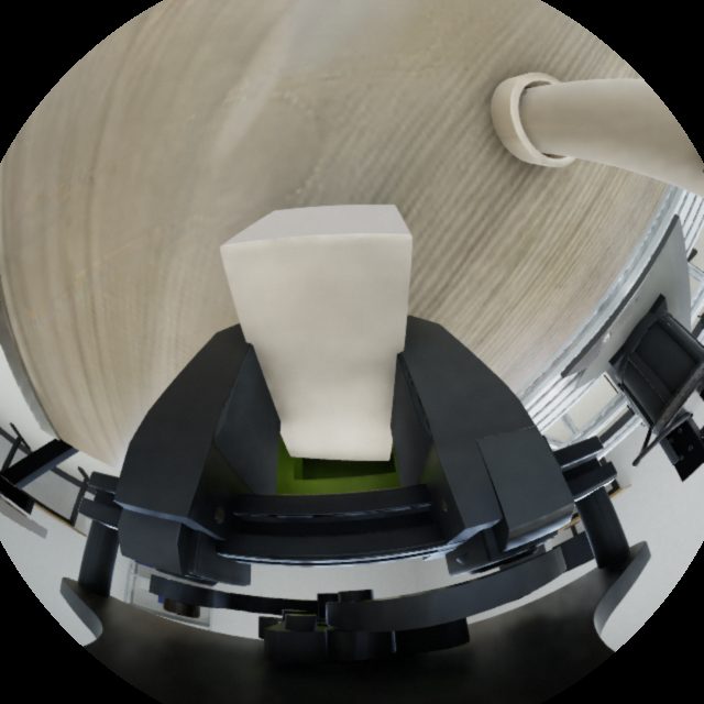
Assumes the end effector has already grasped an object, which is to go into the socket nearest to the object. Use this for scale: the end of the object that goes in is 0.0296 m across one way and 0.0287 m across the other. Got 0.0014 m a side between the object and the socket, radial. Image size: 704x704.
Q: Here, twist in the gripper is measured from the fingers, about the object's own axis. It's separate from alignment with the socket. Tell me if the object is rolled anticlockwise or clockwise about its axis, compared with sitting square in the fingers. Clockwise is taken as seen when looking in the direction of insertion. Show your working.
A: Across its leading end, its midline runs from (298, 421) to (388, 424)
Square in the fingers, that would run from (298, 425) to (388, 419)
So it's rolled about 7° clockwise
Answer: clockwise
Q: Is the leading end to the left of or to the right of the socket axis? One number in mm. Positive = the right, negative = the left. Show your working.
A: Leading end at (342, 423), socket at (345, 433)
Gap along the axis ≈ 0.9 mm
Pushed straight in, it lands at (343, 424)
Its miss has a component of 1.8 px to the left
Scale that way ≈ 3.09 px/mm
Offset = 1.8 / 3.09 = 0.6 mm
Answer: -0.6
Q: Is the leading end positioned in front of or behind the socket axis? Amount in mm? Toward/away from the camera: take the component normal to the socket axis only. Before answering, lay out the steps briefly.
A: Leading end at (342, 423), socket at (345, 433)
Gap along the axis ≈ 0.9 mm
Pushed straight in, it lands at (343, 424)
Its miss has a component of 8.4 px away from the viewer
Scale that way ≈ 2.5 px/mm
Offset = 8.4 / 2.5 = 3.4 mm
Answer: 3.4 mm behind
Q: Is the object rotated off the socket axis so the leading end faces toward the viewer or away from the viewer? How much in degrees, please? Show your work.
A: Leading end at (342, 423)
50 mm back along its center line: (328, 277)
If it were straight, that would be at (330, 276)
The difference has a component of 0.5 px toward the viewer
At about 1.86 px/mm, that's 0.5 / 1.86 = 0.3 mm
Its rear end leans asin(0.3 / 50) = 0° that way
Answer: 0°
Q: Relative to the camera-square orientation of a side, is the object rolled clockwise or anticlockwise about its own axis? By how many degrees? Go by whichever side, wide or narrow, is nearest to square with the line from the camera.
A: 10° clockwise
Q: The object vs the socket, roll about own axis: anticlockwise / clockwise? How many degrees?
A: 8° clockwise
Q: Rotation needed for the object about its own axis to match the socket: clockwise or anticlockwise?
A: anticlockwise
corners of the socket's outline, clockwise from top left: (297, 399), (387, 392), (405, 470), (293, 480)
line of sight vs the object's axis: 36°
